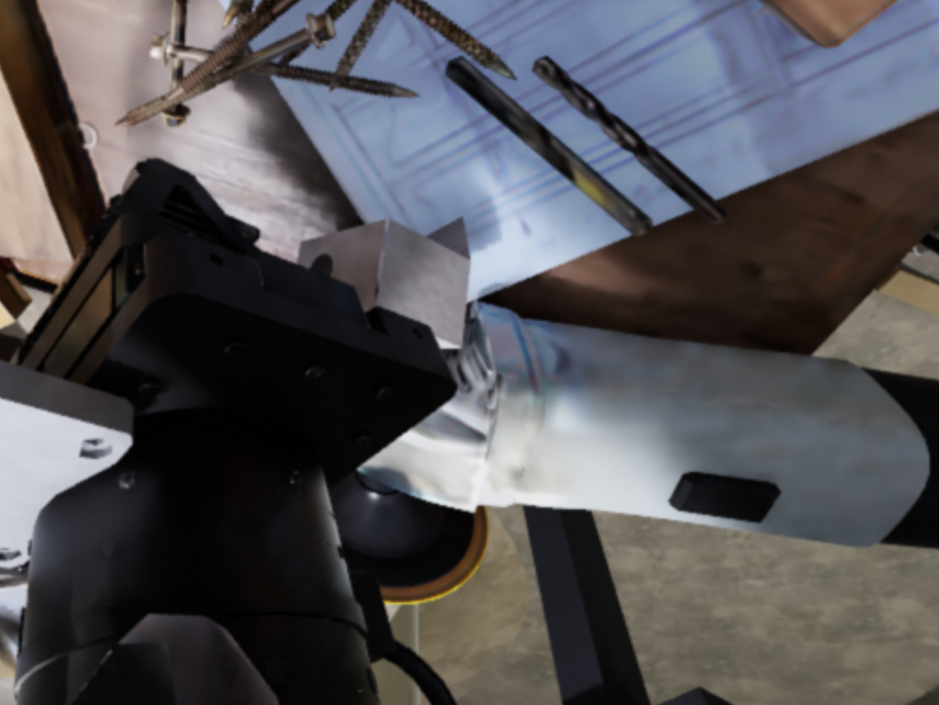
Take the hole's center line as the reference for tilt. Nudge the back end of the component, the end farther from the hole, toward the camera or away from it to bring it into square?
Toward the camera

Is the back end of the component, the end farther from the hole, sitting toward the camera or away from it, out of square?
Away from it

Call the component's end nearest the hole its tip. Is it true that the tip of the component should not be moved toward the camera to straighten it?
Yes

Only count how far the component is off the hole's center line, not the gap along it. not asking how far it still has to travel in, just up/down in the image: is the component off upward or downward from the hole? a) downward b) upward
b
